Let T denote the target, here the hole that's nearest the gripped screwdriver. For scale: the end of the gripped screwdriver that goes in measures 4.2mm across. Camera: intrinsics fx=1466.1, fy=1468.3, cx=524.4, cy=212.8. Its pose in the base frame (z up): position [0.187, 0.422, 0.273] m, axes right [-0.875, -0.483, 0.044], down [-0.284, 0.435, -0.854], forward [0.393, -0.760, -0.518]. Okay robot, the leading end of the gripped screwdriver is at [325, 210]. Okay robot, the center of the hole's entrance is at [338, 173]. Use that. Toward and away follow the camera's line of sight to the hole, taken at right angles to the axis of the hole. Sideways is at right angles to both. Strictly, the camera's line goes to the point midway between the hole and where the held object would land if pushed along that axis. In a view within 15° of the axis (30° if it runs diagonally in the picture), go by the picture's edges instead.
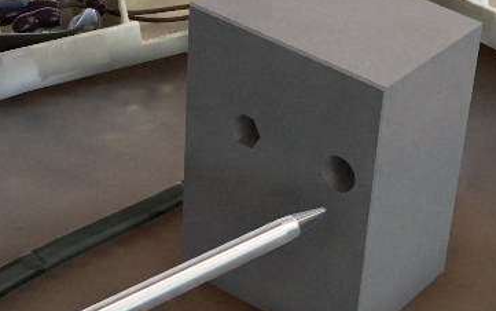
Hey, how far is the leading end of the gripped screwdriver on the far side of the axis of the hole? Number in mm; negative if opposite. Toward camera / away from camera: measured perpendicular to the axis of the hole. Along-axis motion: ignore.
3.4
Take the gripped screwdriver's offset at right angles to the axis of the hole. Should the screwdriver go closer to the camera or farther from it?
Closer
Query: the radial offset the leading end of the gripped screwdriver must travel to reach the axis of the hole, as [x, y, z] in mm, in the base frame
[0.2, 0.0, 5.0]
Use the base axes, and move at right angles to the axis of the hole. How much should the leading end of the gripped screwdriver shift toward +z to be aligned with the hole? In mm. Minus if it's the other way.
5.0
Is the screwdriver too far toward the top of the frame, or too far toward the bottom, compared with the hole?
Too far toward the bottom
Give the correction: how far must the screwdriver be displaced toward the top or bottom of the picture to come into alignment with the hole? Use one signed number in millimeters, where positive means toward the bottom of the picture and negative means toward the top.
-3.7 mm
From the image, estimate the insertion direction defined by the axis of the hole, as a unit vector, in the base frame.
[0.00, -1.00, 0.00]
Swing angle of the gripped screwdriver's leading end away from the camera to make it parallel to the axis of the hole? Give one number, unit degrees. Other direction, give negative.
12
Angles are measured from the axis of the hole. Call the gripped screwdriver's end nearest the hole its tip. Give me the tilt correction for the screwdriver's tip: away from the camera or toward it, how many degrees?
Away from the camera, 12°
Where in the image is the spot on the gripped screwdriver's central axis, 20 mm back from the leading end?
[228, 256]
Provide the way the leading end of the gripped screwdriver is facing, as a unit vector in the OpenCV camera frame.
[0.69, -0.37, 0.62]
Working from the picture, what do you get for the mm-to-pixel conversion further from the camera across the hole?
4.2
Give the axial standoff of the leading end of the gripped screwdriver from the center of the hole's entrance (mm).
4.2 mm
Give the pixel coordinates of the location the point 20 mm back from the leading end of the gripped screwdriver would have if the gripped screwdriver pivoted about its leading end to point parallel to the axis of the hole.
[251, 265]
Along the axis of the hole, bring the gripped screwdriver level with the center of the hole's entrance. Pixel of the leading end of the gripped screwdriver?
[339, 199]
